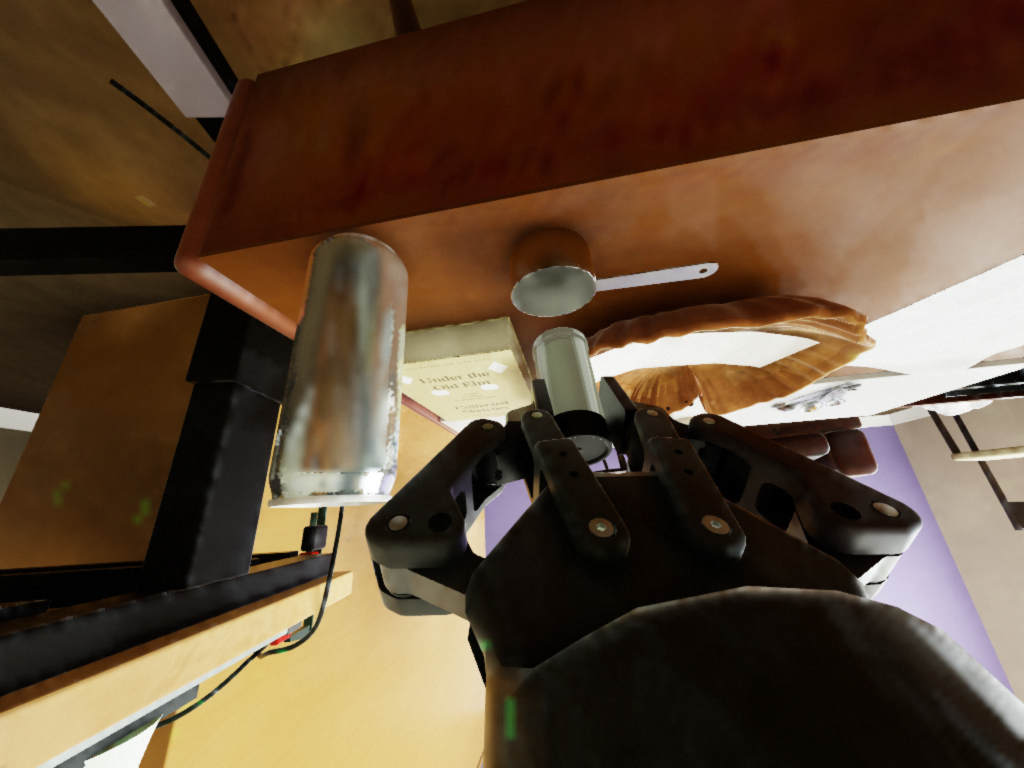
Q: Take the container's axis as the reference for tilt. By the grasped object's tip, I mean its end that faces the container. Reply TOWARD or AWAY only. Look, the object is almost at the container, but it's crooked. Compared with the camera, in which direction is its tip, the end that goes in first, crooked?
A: AWAY

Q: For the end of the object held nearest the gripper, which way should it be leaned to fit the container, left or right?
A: left
